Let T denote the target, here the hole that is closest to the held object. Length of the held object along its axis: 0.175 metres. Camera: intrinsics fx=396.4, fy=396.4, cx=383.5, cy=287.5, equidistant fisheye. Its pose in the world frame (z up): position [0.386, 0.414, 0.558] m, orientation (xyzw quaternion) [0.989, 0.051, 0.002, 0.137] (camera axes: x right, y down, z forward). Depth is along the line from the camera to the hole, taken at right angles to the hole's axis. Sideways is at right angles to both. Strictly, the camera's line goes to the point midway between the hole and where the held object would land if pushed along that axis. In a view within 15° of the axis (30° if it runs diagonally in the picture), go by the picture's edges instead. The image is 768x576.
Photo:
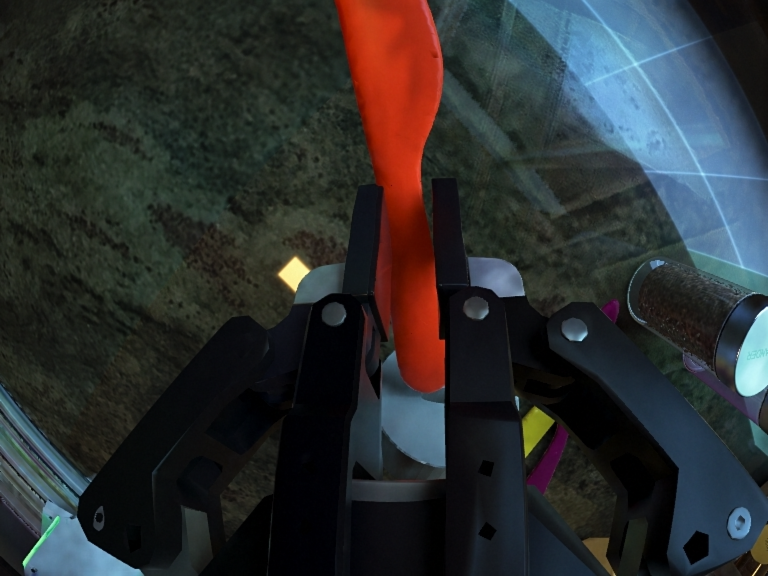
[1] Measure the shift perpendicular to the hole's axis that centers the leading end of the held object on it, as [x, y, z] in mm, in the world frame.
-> [9.7, 1.4, -2.2]

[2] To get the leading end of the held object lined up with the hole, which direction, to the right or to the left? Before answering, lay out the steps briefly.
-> Leading end at (428,391), hole at (448,395)
Gap along the axis ≈ 7.2 mm
Pushed straight in, it lands at (425,399)
Its miss has a component of 19.6 px to the left
Scale that way ≈ 2.41 px/mm
Offset = 19.6 / 2.41 = 8.1 mm
Answer: Right

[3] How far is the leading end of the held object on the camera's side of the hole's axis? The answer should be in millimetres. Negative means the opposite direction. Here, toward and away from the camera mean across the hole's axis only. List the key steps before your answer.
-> Leading end at (428,391), hole at (448,395)
Gap along the axis ≈ 7.2 mm
Pushed straight in, it lands at (425,399)
Its miss has a component of 12.5 px nearer to the camera
Scale that way ≈ 2.11 px/mm
Offset = 12.5 / 2.11 = 5.9 mm
Answer: 5.9

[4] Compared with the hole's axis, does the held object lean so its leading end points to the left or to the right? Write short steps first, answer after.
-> Leading end at (428,391)
50 mm back along its center line: (415,290)
If it were straight, that would be at (457,311)
The difference has a component of 48.1 px to the left
At about 3.3 px/mm, that's 48.1 / 3.3 = 14.6 mm
Its tail end leans asin(14.6 / 50) = 17° that way, so its leading end points to the right
Answer: Right

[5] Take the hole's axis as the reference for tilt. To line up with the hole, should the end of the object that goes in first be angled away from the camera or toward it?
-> away

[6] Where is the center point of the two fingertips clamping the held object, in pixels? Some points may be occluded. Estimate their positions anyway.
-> (408,209)

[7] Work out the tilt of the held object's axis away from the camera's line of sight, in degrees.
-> 38

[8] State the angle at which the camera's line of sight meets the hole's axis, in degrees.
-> 30

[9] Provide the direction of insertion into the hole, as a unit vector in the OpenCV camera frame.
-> [-0.08, 0.67, 0.73]

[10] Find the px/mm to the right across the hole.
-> 2.4

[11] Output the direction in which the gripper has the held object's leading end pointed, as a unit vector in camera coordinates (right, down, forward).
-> [0.15, 0.80, 0.58]

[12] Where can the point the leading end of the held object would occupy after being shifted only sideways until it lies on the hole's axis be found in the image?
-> (452,387)
